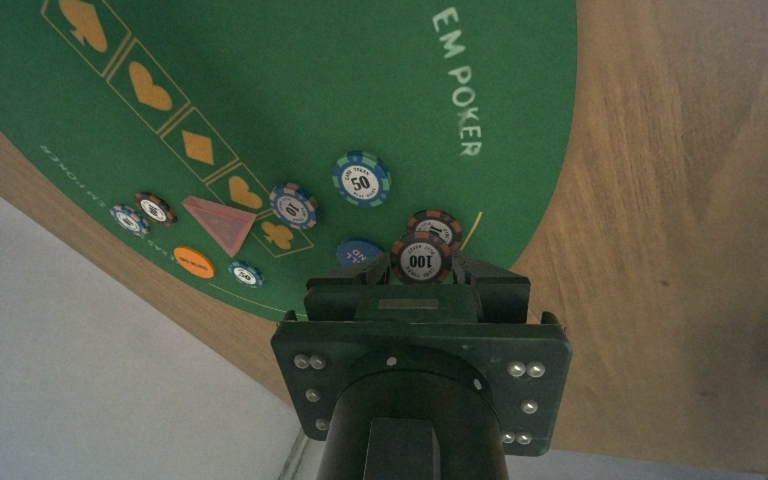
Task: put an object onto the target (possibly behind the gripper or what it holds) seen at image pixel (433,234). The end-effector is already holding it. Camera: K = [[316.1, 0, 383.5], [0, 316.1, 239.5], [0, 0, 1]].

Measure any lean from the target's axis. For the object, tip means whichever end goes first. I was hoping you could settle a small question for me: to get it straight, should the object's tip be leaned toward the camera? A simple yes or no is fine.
Yes

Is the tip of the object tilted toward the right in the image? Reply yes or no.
no

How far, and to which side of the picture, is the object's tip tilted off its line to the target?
5° to the left

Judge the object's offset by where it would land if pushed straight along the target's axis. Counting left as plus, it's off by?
3.1 mm

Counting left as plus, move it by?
-3.1 mm

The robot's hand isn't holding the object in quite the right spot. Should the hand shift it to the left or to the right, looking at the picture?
It should shift it to the right.
